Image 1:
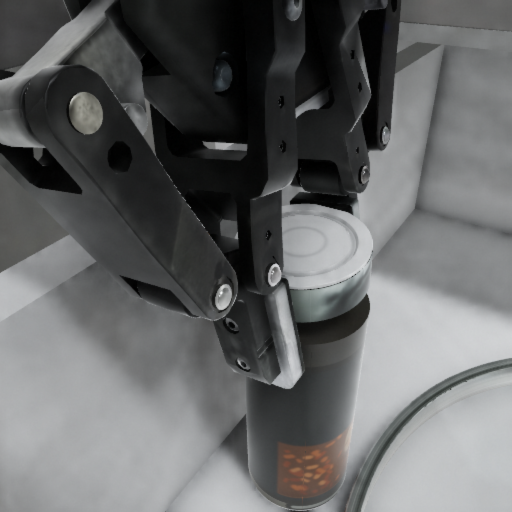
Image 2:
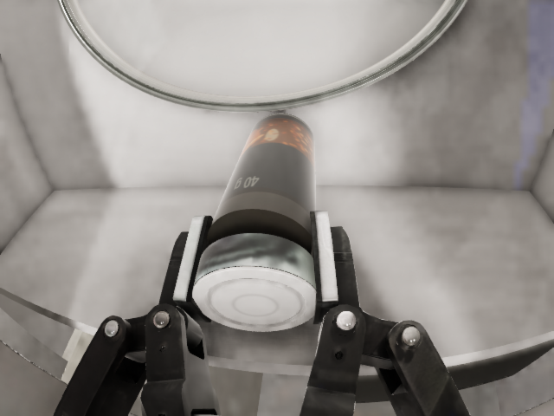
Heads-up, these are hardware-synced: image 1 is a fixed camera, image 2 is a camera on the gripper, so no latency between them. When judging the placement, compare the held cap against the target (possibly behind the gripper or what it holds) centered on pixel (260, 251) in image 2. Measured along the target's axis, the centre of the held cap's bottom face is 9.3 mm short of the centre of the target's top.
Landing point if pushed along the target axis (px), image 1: [301, 298]
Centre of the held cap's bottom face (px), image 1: [302, 274]
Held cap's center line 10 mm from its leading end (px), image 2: [255, 298]
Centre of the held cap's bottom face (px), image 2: [257, 273]
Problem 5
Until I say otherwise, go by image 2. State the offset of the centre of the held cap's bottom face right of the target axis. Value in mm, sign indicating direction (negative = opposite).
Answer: 0
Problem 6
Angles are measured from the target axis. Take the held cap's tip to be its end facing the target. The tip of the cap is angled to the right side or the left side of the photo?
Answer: It is angled to the left side.
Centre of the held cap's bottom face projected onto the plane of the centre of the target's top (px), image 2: [261, 253]
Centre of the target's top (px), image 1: [305, 299]
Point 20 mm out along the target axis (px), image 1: [307, 246]
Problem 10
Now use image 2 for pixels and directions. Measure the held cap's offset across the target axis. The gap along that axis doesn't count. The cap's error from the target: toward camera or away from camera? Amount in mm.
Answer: Away from camera, 1 mm.
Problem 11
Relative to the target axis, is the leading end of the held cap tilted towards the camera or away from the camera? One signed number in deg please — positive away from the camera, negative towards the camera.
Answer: 0
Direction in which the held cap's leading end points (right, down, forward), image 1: [0.08, 0.79, 0.61]
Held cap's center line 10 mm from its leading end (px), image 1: [302, 248]
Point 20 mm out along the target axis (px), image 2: [251, 298]
